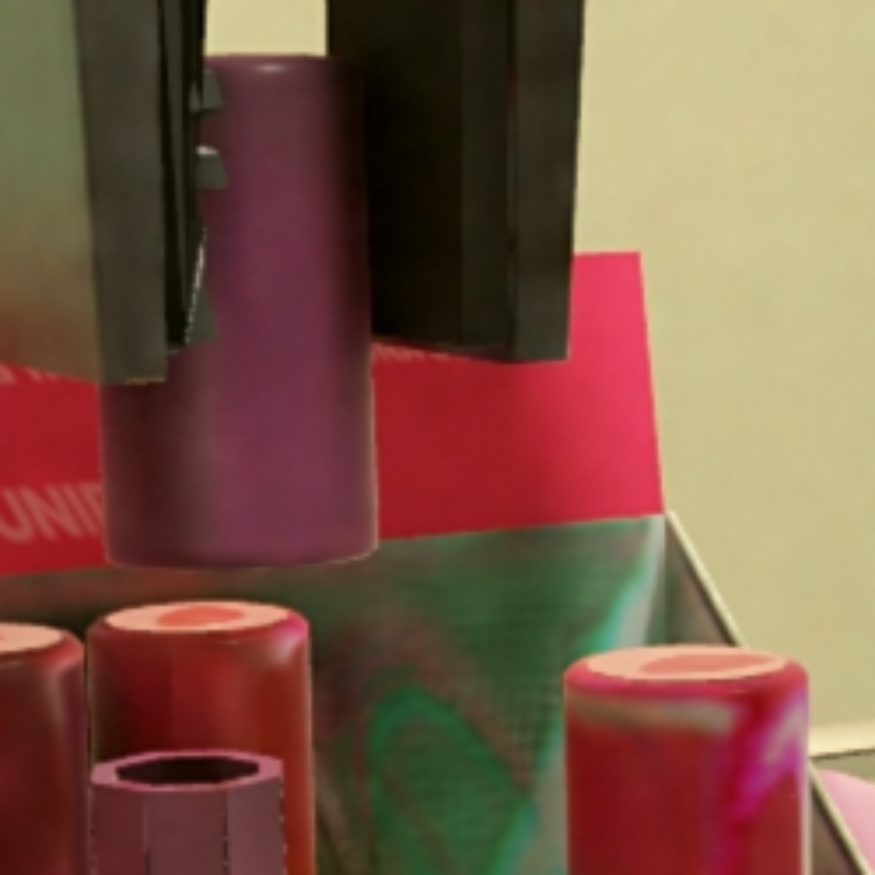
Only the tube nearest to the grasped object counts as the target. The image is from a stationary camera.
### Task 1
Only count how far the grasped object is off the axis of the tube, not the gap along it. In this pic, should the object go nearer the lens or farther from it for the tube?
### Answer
Farther
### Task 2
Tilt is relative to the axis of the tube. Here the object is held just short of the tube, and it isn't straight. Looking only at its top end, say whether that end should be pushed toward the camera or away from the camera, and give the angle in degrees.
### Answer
Toward the camera, 2.5°
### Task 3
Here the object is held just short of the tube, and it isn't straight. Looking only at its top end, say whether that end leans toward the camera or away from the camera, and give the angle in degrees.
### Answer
Away from the camera, 2.5°
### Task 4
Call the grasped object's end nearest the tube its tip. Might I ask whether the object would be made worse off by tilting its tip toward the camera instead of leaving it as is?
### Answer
Yes
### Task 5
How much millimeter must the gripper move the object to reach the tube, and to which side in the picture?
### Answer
4 mm to the left
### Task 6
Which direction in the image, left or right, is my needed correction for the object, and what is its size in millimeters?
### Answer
Left, 4 mm
